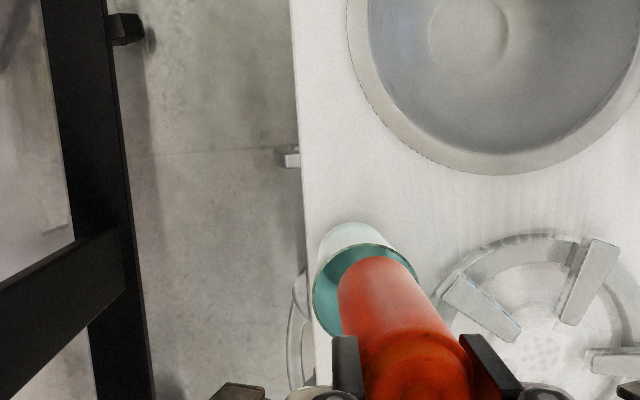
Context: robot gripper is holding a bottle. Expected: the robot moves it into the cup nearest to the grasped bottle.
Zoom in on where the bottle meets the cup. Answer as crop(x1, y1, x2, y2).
crop(240, 150, 490, 400)
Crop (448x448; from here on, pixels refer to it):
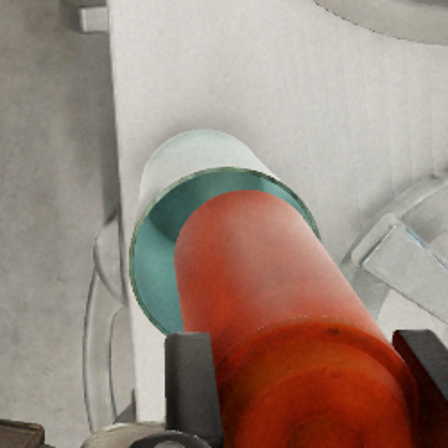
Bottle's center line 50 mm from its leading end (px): (277, 341)
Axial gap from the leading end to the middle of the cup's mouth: 1.0 mm
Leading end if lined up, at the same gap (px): (226, 263)
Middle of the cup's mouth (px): (226, 262)
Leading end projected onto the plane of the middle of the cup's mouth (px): (243, 256)
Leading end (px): (244, 257)
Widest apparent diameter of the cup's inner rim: 186 px
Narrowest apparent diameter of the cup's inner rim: 177 px
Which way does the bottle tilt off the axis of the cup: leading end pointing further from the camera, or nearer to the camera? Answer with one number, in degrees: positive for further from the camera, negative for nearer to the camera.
1
